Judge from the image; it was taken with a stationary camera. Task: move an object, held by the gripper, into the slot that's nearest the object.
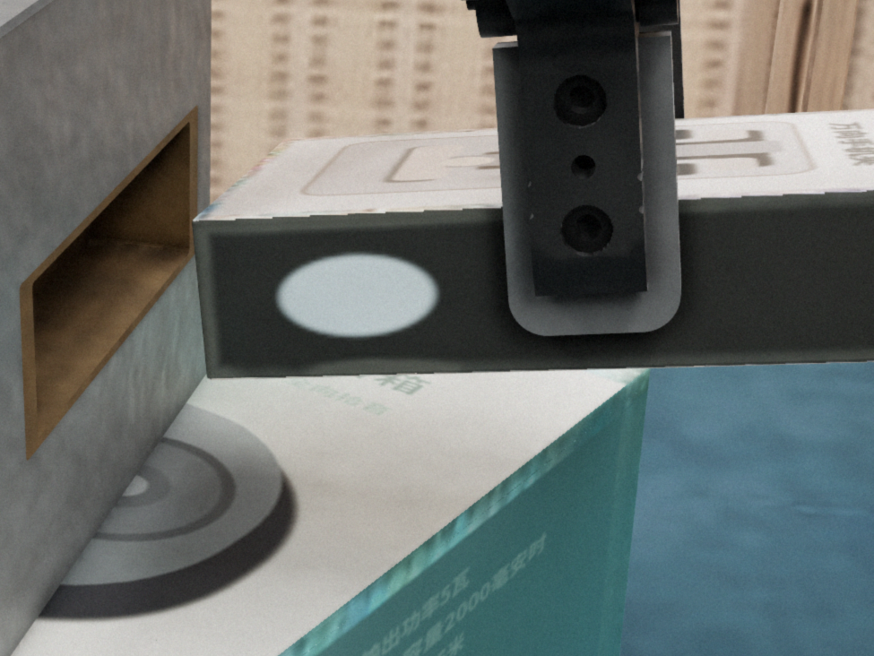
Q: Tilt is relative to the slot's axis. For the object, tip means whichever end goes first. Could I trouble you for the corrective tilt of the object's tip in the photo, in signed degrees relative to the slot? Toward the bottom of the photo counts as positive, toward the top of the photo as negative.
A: -10°
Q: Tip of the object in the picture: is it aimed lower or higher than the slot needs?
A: lower
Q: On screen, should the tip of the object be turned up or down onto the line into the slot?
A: up
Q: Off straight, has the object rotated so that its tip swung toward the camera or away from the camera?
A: Toward the camera
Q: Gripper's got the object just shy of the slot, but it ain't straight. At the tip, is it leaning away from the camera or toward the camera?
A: Toward
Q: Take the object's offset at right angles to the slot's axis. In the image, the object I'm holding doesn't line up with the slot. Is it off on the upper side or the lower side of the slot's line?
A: upper
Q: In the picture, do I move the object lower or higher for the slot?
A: Move it lower in the picture.
